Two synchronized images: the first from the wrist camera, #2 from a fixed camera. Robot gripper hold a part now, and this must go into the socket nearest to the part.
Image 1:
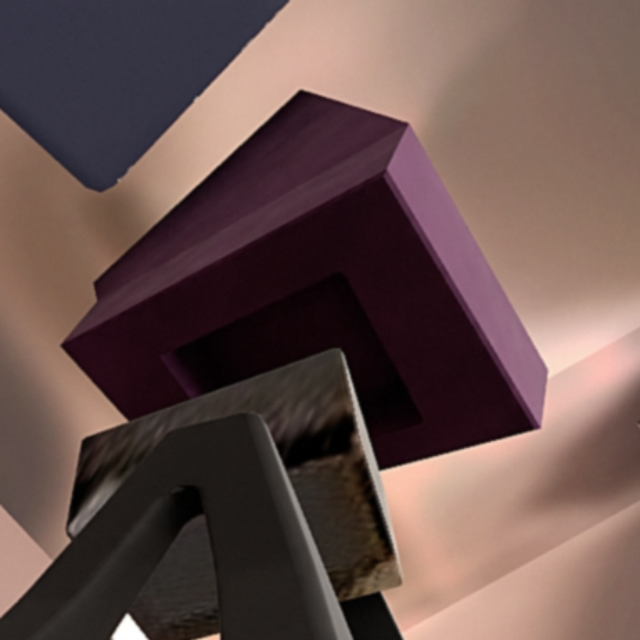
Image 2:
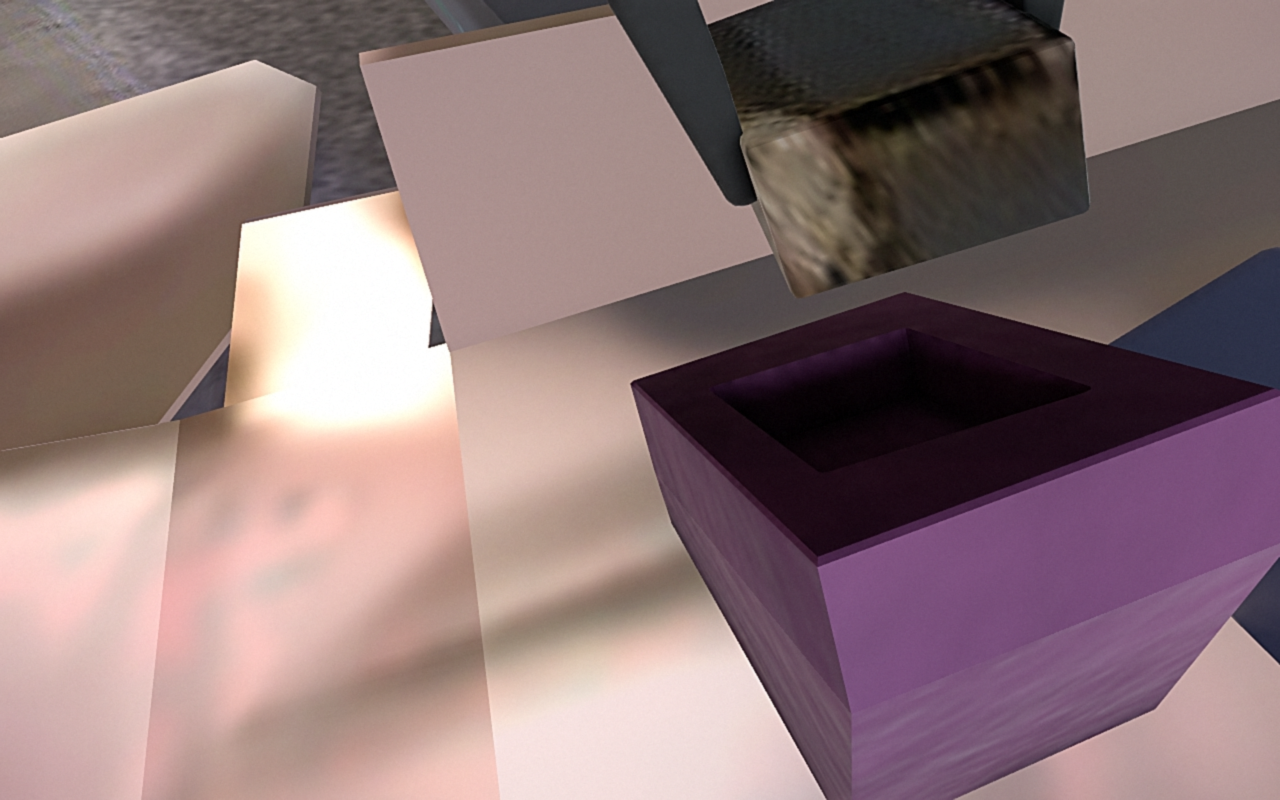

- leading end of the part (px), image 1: (239, 463)
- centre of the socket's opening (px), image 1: (287, 387)
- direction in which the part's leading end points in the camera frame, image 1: [-0.02, -0.67, 0.74]
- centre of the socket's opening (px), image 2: (872, 388)
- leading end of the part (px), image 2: (881, 182)
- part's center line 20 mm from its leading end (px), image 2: (849, 29)
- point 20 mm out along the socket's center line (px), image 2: (844, 248)
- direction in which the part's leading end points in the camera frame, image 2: [0.33, 0.74, 0.59]
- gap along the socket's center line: 27.6 mm
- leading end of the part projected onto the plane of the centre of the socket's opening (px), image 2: (918, 383)
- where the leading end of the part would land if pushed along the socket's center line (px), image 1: (290, 362)

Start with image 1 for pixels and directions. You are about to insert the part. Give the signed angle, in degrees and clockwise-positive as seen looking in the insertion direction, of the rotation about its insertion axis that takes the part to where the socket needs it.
-13.9°

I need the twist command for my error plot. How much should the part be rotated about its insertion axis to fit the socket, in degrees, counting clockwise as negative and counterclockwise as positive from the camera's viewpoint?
13.9°

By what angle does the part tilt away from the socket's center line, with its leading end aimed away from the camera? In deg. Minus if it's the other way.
+9.4

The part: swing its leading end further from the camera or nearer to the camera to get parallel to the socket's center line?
nearer

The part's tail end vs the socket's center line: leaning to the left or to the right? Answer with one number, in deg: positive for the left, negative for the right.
-18.2

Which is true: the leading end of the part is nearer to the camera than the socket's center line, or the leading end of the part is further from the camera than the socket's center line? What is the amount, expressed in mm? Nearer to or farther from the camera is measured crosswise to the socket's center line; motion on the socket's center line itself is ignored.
nearer, 6.0 mm

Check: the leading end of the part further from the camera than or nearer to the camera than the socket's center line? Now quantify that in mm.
nearer, 6.0 mm

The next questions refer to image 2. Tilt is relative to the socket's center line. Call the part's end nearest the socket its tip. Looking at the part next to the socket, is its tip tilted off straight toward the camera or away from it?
Its tip is tilted off away from the camera.

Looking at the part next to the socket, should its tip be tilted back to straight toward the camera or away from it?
Its tip should be tilted back toward the camera.
